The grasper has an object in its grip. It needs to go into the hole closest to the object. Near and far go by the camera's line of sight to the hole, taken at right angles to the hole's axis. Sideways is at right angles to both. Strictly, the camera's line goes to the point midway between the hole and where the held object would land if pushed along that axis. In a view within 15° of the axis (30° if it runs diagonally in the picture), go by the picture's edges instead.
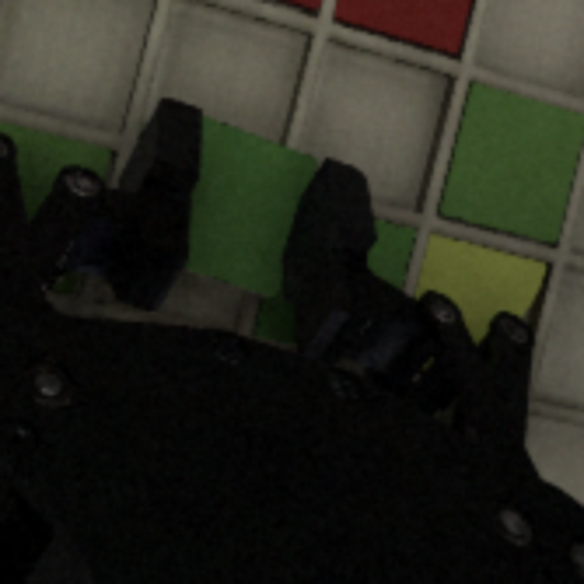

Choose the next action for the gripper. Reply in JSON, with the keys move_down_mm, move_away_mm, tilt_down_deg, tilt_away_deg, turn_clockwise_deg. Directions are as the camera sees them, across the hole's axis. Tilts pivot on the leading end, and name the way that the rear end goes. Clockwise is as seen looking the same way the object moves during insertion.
{"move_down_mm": 9.7, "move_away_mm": -1.9, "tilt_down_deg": 7, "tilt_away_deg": 1, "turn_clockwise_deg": -5}
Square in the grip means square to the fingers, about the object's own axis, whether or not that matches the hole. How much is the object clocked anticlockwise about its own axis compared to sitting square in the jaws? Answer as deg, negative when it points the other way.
0.0
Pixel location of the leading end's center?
(225, 204)
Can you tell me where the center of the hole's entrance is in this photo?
(186, 246)
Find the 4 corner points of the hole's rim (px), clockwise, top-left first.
(133, 154), (274, 191), (237, 335), (93, 303)
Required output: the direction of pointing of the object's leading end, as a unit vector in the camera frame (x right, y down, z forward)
[-0.28, 0.09, 0.96]
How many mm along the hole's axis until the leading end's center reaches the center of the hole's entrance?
3 mm
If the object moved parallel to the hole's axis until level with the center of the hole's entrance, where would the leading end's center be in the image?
(220, 202)
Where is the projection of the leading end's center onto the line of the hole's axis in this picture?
(190, 249)
